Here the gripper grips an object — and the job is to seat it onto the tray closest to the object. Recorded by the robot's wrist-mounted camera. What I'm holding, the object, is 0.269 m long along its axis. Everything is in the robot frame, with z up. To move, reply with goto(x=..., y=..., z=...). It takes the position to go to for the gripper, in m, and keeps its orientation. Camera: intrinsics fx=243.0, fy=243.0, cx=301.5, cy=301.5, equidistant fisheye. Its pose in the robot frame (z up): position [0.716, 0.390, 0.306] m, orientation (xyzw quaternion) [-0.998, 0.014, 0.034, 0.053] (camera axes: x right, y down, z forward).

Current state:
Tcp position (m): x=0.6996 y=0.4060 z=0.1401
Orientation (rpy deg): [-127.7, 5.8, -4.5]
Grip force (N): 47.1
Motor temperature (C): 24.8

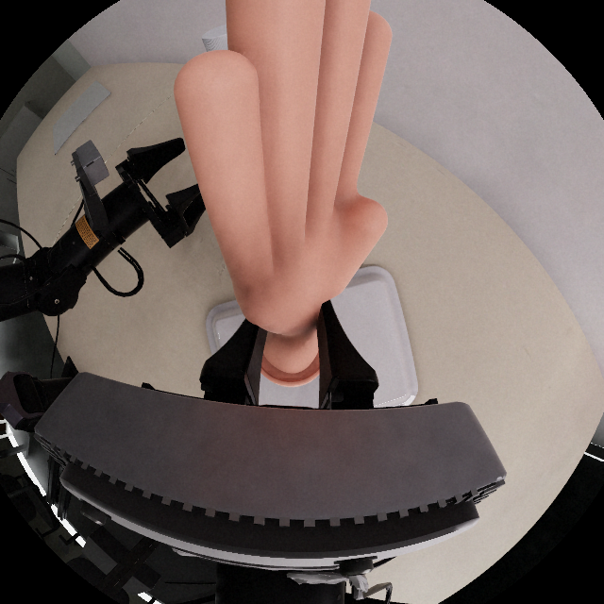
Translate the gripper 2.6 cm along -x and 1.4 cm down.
goto(x=0.6736, y=0.4060, z=0.1261)
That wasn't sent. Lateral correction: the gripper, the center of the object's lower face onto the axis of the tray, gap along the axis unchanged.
goto(x=0.7181, y=0.3893, z=0.1401)
